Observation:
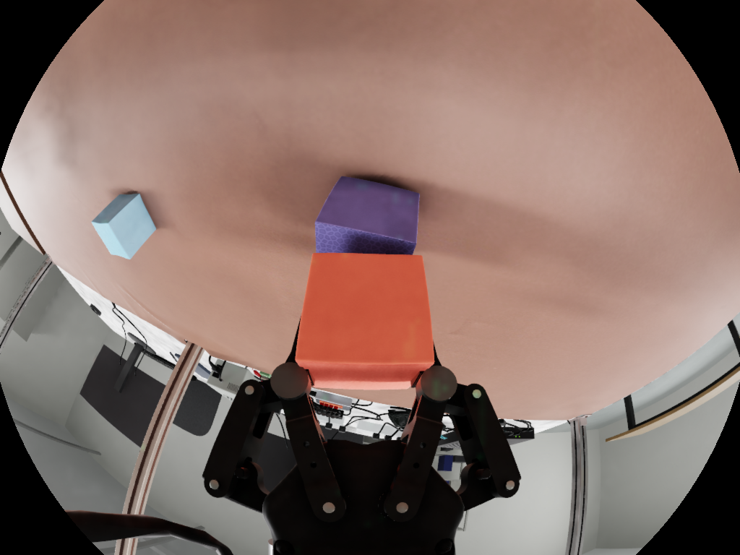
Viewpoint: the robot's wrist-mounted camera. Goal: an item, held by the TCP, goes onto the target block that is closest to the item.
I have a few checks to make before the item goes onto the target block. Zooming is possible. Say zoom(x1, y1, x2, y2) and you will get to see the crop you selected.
zoom(270, 190, 520, 440)
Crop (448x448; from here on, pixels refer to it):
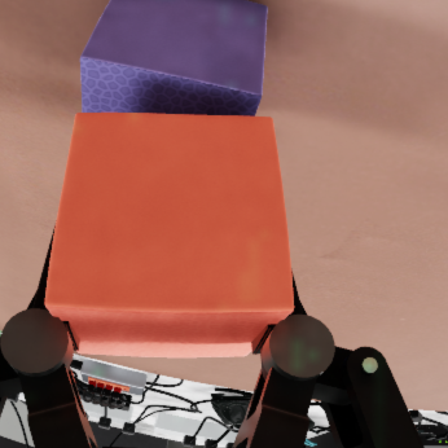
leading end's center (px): [169, 167]
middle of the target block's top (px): [160, 139]
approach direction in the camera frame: [0.19, -0.73, 0.66]
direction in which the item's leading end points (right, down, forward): [0.00, -0.82, 0.57]
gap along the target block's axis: 9.7 mm
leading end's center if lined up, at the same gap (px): [154, 159]
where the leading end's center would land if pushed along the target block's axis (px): [174, 147]

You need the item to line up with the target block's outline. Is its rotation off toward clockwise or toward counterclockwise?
It's off toward counterclockwise.

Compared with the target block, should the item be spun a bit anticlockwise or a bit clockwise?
clockwise

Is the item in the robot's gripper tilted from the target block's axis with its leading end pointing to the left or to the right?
left

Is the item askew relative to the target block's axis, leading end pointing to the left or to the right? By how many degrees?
left, 12.0°

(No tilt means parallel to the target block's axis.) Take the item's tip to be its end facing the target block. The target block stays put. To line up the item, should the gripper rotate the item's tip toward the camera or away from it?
Rotate the tip 5.2° away from the camera.

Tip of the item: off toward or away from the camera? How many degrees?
Toward, 5.2°

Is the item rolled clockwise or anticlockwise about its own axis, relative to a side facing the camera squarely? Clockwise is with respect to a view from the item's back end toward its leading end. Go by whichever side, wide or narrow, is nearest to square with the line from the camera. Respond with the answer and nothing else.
clockwise

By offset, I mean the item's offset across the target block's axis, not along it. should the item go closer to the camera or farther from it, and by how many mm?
closer to the camera, 2.2 mm

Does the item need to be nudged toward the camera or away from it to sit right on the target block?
Toward it
